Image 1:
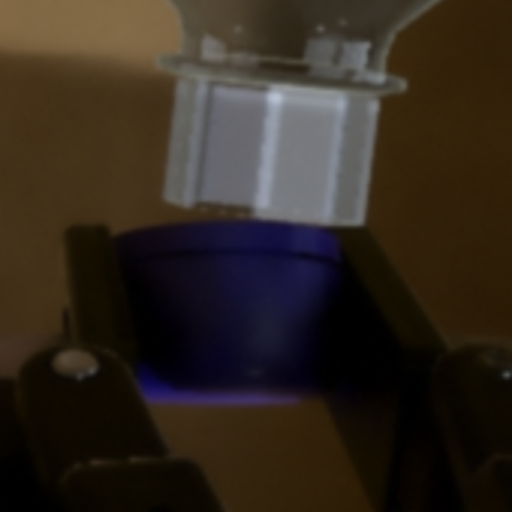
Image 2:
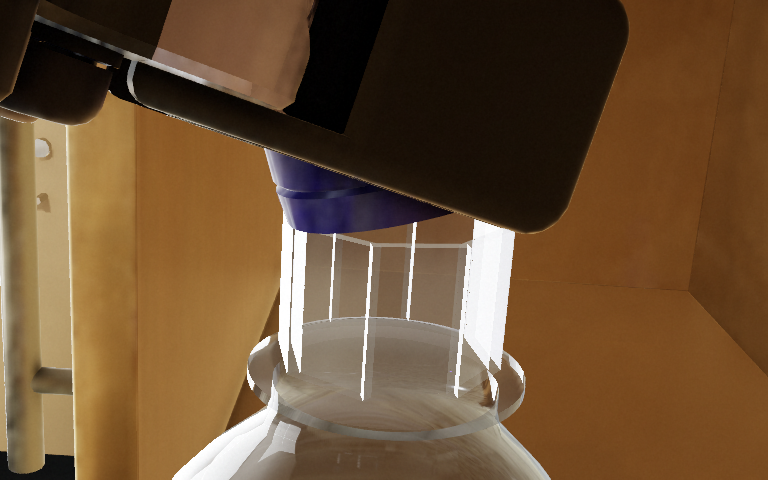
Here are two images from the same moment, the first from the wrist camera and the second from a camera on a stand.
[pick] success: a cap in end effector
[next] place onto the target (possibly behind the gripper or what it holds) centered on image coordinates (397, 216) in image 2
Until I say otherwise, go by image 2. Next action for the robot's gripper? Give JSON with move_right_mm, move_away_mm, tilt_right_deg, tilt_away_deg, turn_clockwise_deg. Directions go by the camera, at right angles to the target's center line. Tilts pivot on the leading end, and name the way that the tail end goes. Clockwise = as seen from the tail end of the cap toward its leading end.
{"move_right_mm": -3.1, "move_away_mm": 3.9, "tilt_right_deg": 18, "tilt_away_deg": 1, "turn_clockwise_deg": 0}
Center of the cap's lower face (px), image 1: x=218, y=244
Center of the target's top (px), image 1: x=260, y=212
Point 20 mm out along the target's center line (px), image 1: x=242, y=362
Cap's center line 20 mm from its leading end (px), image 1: x=224, y=398
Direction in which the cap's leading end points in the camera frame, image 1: [0.01, -0.97, 0.25]
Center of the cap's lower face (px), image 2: x=429, y=181
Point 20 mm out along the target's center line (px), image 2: x=410, y=30
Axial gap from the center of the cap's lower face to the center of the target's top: 5 mm
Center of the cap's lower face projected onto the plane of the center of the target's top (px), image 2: x=425, y=227
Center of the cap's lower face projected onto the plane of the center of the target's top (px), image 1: x=223, y=207

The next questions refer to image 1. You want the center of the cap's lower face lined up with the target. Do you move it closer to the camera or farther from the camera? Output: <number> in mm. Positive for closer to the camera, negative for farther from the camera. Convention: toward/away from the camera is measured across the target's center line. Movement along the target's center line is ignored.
0

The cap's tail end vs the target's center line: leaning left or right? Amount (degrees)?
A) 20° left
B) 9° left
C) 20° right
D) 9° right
D

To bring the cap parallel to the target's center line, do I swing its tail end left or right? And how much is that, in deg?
Left, 9°
